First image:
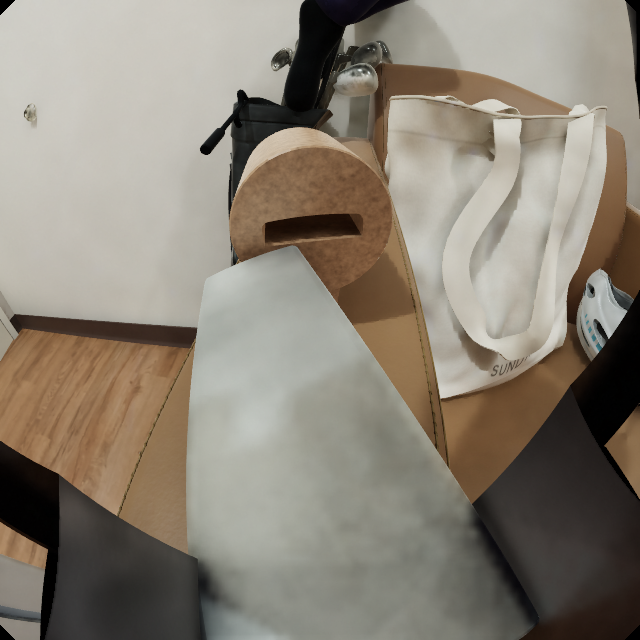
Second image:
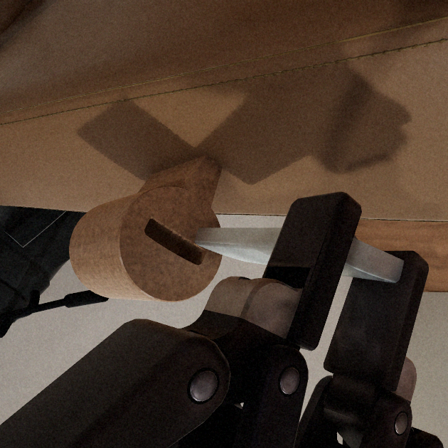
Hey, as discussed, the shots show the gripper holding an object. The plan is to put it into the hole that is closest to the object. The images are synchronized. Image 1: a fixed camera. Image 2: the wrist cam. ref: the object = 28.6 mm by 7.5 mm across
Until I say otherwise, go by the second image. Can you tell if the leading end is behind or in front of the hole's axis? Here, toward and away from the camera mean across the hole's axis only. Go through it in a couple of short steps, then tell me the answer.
The second image: leading end at (224, 246), hole at (176, 243)
The first image: leading end at (252, 270), hole at (313, 228)
Let g be the gap along the axis, d the offset away from the second image's camera, and s the offset downward in the second image
s ≈ 3.6 mm
In the second image it looks 20.1 mm out along the axis: 0.51 g + 0.86 d - 0.02 s = 20.1
In the first image it looks -19.9 mm across the axis (right is positive): -0.93 d - 0.37 s = -19.9
Solving: g = 5.9 mm, d = 20.0 mm
Answer: behind
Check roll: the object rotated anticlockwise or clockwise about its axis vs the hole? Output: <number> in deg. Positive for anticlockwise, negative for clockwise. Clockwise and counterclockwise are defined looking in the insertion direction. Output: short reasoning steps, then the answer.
Across its leading end, its midline runs from (222, 254) to (227, 238)
Matched to the hole, that would run from (220, 254) to (228, 239)
So it's rolled about 10° anticlockwise
Answer: 10
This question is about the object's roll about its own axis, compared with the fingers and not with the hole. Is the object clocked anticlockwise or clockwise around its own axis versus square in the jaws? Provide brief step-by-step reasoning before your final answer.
Across its leading end, its midline runs from (222, 254) to (227, 238)
Square in the fingers, that would run from (220, 254) to (228, 239)
So it's rolled about 10° anticlockwise
Answer: anticlockwise
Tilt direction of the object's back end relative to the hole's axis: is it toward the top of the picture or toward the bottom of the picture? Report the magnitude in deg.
4 degrees down
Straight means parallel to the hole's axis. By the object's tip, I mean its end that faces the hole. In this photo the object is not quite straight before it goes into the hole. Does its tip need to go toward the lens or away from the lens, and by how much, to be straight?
Toward the lens, 13°
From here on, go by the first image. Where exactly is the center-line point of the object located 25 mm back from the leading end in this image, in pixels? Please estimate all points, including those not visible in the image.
(261, 311)
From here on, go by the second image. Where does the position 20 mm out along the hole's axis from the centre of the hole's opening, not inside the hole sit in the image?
(203, 239)
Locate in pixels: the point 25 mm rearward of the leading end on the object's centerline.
(251, 249)
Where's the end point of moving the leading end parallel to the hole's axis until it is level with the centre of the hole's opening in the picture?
(216, 247)
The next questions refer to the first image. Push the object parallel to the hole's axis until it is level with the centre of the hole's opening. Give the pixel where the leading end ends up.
(253, 260)
